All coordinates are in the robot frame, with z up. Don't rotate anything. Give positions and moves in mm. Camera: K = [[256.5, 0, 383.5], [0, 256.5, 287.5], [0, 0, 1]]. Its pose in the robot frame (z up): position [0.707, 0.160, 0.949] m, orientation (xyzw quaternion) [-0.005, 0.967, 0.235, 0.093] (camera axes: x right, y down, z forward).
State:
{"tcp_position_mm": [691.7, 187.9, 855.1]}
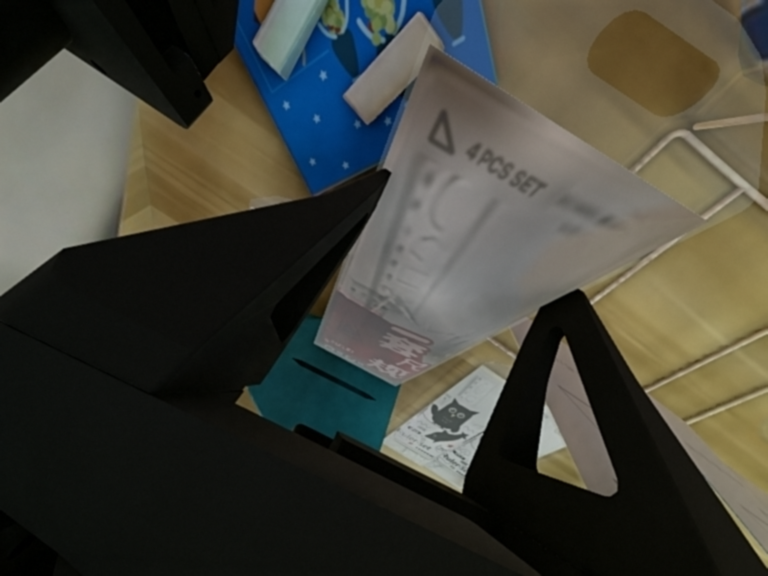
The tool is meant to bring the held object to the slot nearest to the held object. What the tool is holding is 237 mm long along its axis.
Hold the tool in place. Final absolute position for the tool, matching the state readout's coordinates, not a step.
[691.7, 187.9, 855.1]
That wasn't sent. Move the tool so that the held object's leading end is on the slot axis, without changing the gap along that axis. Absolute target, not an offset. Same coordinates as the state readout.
[703.9, 188.2, 870.5]
